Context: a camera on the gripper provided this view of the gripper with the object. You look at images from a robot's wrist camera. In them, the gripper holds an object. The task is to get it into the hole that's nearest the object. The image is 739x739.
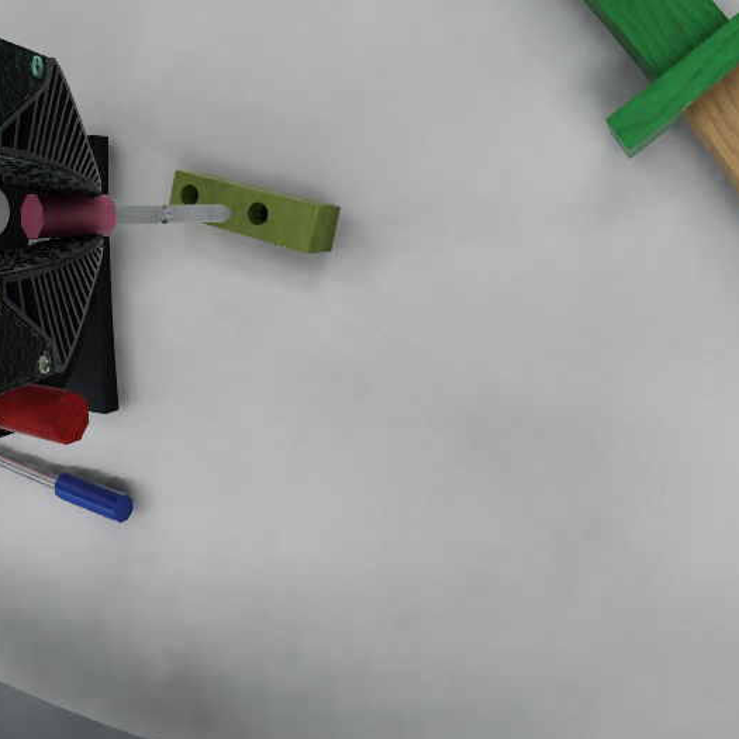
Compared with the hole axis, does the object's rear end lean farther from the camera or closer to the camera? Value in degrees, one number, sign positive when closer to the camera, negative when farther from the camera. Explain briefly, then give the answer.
If it were straight, the object would be seen about 33° from end-on
It's seen about 42° from end-on
Its rear end leans 42 - 33 = 9° farther from the camera, so its leading end points closer to the camera
=> -9
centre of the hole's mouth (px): [257, 213]
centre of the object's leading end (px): [228, 213]
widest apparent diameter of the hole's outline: 23 px
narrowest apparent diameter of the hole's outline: 20 px
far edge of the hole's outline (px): [247, 213]
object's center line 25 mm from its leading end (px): [177, 214]
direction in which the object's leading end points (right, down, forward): [0.53, 0.01, 0.85]
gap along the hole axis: 20.4 mm
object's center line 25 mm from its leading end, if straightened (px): [186, 212]
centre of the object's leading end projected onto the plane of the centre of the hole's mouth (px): [257, 213]
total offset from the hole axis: 0.2 mm
